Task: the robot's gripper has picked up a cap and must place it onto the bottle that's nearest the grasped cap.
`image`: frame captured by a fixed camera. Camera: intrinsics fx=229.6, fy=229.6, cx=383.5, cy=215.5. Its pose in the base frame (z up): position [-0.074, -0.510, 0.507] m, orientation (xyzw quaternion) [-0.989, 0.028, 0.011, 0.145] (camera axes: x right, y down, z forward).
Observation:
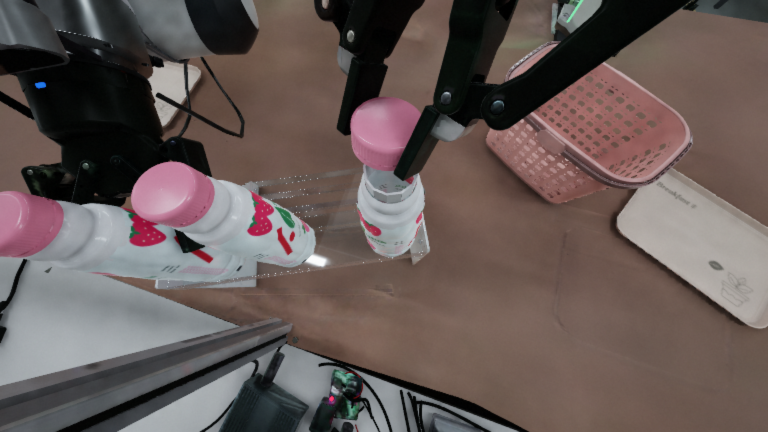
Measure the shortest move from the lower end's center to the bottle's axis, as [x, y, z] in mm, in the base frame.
[1.9, -11.6, 0.0]

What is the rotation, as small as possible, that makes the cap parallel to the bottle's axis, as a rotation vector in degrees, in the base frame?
[8, -6, 0]

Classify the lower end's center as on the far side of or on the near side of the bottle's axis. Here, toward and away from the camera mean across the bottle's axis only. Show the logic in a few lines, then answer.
Lower end at [386, 142], bottle at [390, 169]
Gap along the axis ≈ 10.9 mm
Pushed straight on, it lands at [386, 153]
Its miss has a component of 16.4 px to the far side
Scale that way ≈ 1.43 px/mm
Offset = 16.4 / 1.43 = 11.5 mm
=> Far side

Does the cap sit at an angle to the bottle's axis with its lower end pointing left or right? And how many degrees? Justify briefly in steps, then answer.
Lower end at [386, 142]
10 mm back along its center line: [387, 129]
If it were straight, that would be at [386, 131]
The difference has a component of 1.7 px right
At about 1.84 px/mm, that's 1.7 / 1.84 = 0.9 mm
Its upper end leans asin(0.9 / 10) = 5° that way, so its lower end points left
=> Left, 5°

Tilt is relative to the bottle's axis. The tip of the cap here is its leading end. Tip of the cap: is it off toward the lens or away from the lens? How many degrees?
Toward the lens, 9°

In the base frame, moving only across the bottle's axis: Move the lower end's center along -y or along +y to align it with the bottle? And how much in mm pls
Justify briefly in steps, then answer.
Move right ≈ 2.4 mm, along [1.00, -0.04, 0.00]
Move to the far side ≈ -11.5 mm, along [0.04, 1.00, 0.00]
y: 2.4 × -0.04 + -11.5 × 1.0 = -11.6 mm
=> -y, 11.6 mm

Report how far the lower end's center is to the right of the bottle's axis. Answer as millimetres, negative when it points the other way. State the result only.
-2.4

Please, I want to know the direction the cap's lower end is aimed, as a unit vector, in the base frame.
[-0.10, -0.14, -0.98]
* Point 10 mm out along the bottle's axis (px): [390, 161]
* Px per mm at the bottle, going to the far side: 1.5
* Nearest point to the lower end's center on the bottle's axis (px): [390, 160]
